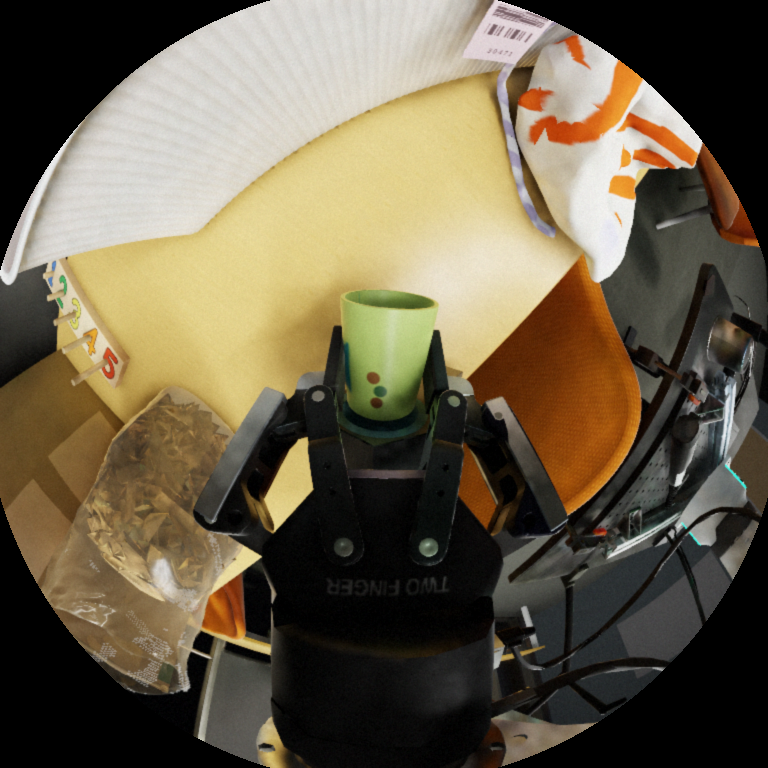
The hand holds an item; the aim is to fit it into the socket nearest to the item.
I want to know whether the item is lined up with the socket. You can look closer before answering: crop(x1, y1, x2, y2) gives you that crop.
crop(250, 260, 450, 460)
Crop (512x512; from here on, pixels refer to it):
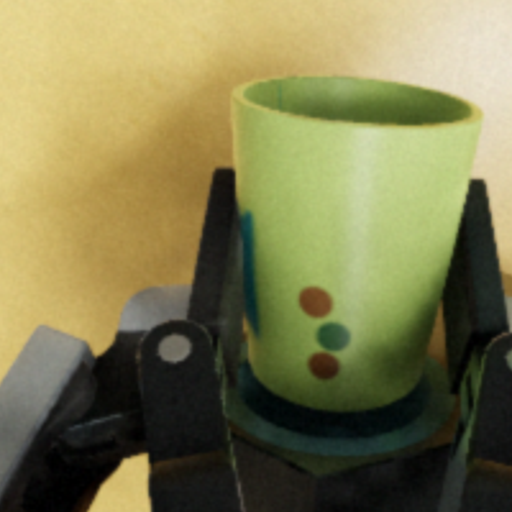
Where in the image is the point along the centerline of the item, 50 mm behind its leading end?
(355, 126)
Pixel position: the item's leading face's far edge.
(339, 320)
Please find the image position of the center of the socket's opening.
(333, 381)
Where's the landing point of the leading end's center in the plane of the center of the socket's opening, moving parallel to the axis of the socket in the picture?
(334, 376)
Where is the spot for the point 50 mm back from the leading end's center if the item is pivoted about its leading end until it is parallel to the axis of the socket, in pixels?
(354, 123)
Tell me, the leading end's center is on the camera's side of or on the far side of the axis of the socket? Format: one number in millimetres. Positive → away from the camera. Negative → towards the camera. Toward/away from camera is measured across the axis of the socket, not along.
2.0
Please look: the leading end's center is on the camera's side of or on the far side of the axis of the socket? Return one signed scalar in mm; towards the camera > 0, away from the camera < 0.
-2.0
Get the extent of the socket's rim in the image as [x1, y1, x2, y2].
[235, 336, 431, 439]
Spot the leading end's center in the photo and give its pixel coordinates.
(335, 362)
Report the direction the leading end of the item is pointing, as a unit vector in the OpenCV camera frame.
[-0.07, 0.87, 0.48]
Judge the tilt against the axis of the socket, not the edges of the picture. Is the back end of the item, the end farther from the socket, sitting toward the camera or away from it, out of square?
Toward the camera
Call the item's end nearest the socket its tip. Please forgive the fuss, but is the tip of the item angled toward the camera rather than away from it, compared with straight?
No
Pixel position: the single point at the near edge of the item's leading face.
(332, 414)
